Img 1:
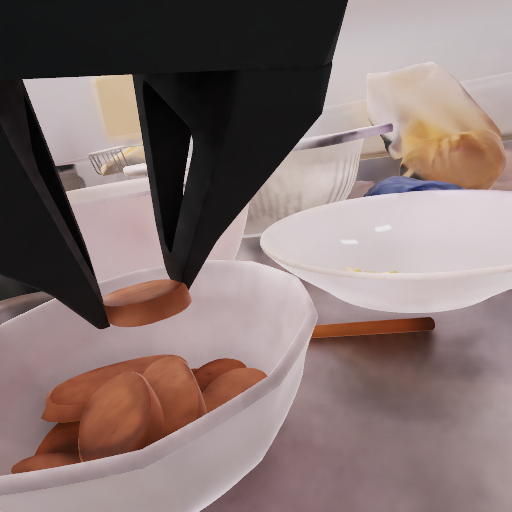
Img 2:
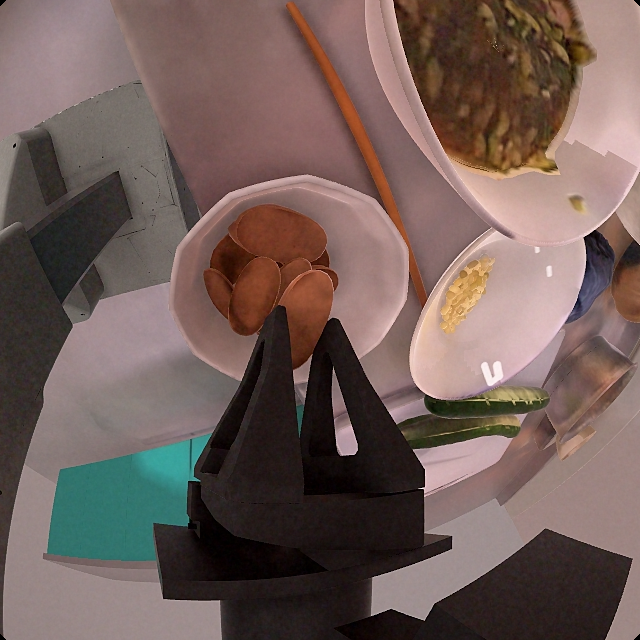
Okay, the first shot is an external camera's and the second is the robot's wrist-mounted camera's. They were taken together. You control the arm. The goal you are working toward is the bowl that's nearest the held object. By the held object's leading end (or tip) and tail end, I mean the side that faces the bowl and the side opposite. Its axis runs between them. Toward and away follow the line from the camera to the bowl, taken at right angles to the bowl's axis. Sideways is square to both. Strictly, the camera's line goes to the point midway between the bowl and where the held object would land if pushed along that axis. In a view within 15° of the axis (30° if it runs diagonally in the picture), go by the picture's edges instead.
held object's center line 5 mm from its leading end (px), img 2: [299, 328]
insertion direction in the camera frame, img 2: [-0.23, -0.61, 0.76]
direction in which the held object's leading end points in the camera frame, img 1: [0.25, 0.96, 0.12]
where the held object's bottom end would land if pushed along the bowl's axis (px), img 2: [295, 315]
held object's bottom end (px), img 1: [146, 307]
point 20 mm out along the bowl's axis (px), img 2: [303, 331]
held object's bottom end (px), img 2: [297, 323]
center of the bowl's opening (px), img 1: [138, 319]
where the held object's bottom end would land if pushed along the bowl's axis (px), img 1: [150, 323]
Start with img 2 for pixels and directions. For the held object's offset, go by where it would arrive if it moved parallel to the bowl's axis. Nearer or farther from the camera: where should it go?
nearer
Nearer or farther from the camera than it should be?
farther
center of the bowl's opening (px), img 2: [295, 303]
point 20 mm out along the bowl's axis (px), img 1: [122, 263]
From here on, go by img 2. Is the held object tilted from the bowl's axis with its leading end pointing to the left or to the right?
left
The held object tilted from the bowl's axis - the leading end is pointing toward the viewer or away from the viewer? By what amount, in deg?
away, 10°
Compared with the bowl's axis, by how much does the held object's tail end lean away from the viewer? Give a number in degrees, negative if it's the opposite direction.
-10
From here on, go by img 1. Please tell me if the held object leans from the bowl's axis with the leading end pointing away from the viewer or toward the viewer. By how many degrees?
toward, 12°
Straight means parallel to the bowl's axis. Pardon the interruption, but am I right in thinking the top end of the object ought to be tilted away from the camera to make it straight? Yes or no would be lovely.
No
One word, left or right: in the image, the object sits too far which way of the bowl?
right
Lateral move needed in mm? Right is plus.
-3.2 mm
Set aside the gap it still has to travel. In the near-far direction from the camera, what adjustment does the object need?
Move it farther from the camera.
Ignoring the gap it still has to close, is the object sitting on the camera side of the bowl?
Yes
